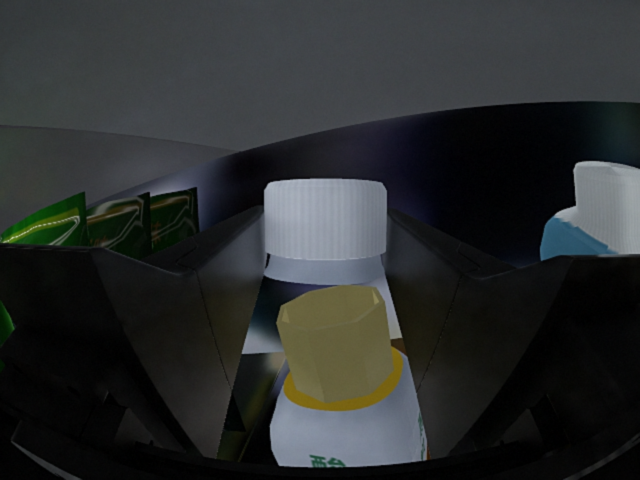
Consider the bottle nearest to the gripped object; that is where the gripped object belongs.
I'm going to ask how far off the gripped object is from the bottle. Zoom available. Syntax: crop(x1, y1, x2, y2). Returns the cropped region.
crop(210, 120, 440, 350)
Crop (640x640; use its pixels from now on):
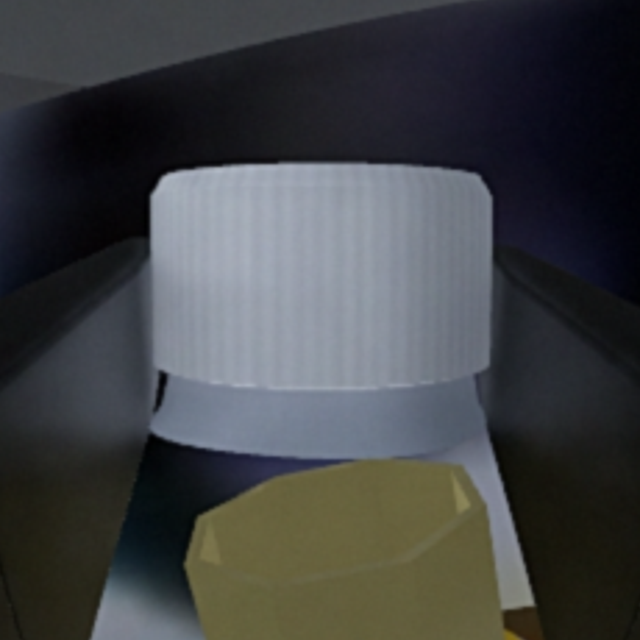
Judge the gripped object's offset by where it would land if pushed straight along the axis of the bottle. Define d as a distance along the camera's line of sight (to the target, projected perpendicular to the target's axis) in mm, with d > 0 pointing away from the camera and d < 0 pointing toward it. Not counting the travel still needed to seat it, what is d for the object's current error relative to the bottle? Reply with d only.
11.6
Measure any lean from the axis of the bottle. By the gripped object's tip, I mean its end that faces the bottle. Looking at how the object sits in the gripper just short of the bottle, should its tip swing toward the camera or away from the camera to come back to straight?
Its tip should swing 4° away from the camera.
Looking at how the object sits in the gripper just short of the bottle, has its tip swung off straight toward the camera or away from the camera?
Its tip has swung 4° toward the camera.
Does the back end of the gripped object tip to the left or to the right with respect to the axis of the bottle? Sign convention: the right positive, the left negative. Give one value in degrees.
12
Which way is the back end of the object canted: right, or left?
It's canted right.
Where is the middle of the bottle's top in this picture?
(333, 512)
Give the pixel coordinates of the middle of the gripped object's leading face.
(321, 417)
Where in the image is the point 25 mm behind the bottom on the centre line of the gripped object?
(321, 190)
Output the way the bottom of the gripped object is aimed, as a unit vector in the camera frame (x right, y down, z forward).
[0.00, 0.99, 0.11]
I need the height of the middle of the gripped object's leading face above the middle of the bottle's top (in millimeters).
6.7 mm
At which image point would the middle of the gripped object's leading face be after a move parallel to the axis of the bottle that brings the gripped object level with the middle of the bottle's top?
(332, 473)
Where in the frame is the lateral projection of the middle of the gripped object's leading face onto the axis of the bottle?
(320, 450)
